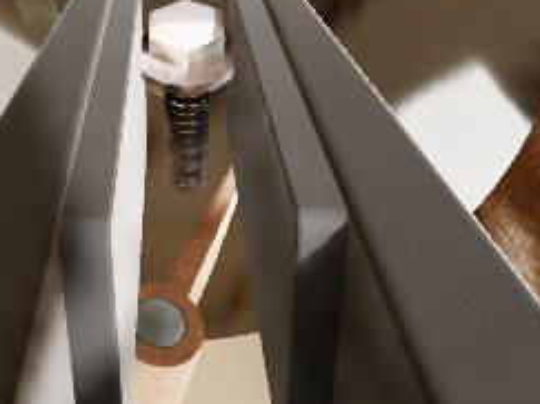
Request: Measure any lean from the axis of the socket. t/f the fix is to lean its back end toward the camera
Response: false
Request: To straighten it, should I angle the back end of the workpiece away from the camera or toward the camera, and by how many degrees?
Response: Away from the camera, 16 degrees
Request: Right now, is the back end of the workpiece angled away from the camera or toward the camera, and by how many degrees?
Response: Toward the camera, 16 degrees
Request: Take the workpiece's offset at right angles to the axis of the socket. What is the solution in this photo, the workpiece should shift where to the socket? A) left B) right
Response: B
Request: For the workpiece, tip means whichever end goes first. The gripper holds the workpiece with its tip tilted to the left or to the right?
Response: The tip is tilted to the right.
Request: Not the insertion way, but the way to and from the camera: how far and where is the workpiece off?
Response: 3.2 mm too close to the camera
